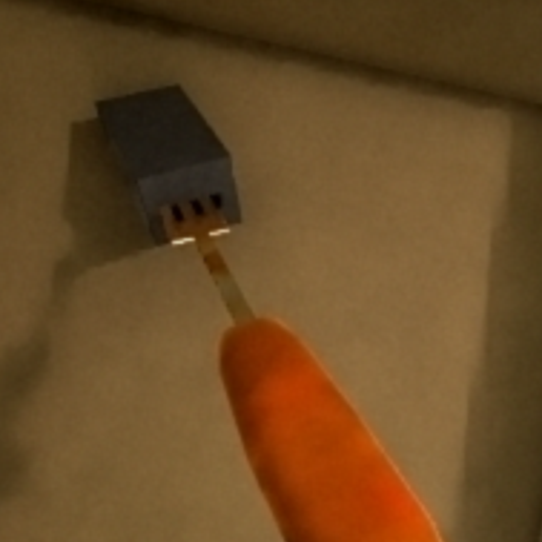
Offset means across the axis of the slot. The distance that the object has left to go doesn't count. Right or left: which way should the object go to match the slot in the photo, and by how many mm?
Right, 1.6 mm

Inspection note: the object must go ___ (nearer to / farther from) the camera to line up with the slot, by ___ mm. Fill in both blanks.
Farther from, 11.5 mm

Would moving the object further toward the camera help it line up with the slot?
No

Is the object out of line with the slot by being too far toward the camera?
Yes

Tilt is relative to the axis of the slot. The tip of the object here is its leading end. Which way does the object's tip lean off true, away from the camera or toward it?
Away

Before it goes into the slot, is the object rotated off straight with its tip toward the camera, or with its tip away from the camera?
It's rotated with its tip away from the camera.

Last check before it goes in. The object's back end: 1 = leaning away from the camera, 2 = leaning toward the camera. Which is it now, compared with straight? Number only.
2
